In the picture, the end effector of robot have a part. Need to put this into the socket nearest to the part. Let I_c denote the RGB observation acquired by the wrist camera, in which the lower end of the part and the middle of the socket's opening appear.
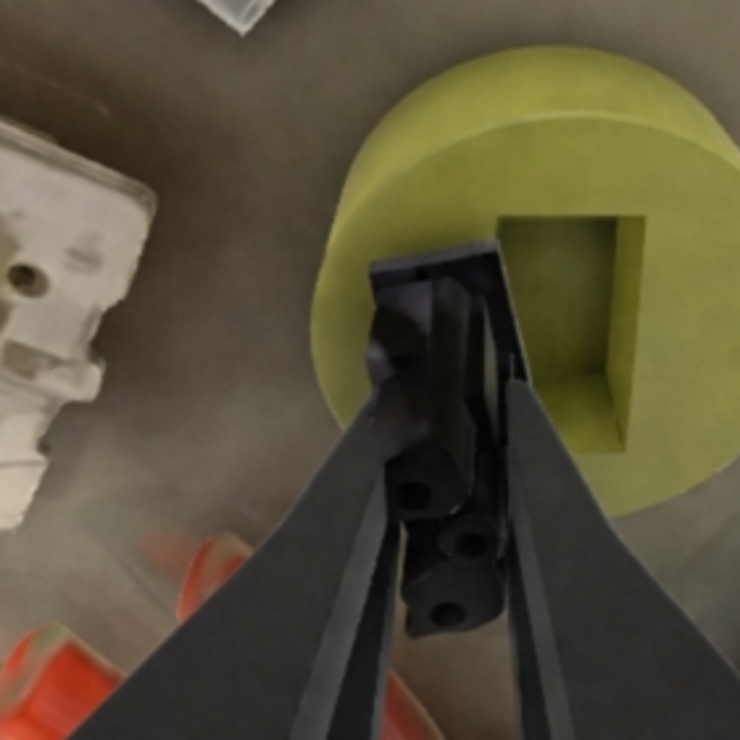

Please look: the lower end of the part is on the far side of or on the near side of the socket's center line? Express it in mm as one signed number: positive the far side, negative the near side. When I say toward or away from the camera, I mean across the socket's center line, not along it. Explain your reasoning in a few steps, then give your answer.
Leading end at [462, 362], socket at [563, 342]
Gap along the axis ≈ 1.1 mm
Pushed straight in, it lands at [461, 356]
Its miss has a component of 5.1 px to the far side
Scale that way ≈ 5.49 px/mm
Offset = 5.1 / 5.49 = 0.9 mm
Answer: 0.9

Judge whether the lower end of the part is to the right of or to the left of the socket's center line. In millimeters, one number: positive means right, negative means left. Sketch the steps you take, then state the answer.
Leading end at [462, 362], socket at [563, 342]
Gap along the axis ≈ 1.1 mm
Pushed straight in, it lands at [461, 356]
Its miss has a component of 102.5 px left
Scale that way ≈ 6.77 px/mm
Offset = 102.5 / 6.77 = 15.1 mm
Answer: -15.1

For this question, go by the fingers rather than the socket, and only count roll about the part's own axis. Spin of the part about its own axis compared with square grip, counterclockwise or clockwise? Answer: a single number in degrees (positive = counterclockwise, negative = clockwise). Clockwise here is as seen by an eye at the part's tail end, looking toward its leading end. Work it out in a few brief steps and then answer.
Across its leading end, its midline runs from [399, 373] to [524, 351]
Square in the fingers, that would run from [397, 363] to [525, 361]
So it's rolled about 12° counterclockwise
Answer: 12

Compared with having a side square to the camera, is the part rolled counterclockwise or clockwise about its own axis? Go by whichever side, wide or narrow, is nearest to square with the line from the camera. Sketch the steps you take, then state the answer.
Across its leading end, its midline runs from [399, 373] to [524, 351]
Square to the camera, that would run from [397, 363] to [525, 361]
So it's rolled about 11° counterclockwise
Answer: Counterclockwise

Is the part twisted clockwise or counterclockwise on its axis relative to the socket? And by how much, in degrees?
Counterclockwise, 12 deg

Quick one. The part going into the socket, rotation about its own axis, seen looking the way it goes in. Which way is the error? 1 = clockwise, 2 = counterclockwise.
2

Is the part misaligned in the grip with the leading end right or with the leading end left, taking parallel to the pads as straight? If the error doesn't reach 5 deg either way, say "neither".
neither
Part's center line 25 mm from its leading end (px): [463, 526]
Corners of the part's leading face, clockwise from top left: [366, 261], [499, 236], [547, 452], [429, 473]
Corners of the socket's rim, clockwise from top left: [492, 215], [648, 214], [625, 453], [488, 455]
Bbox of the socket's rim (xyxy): [488, 214, 648, 455]
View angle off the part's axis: 43 deg
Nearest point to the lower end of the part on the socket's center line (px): [564, 347]
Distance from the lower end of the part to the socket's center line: 15.2 mm
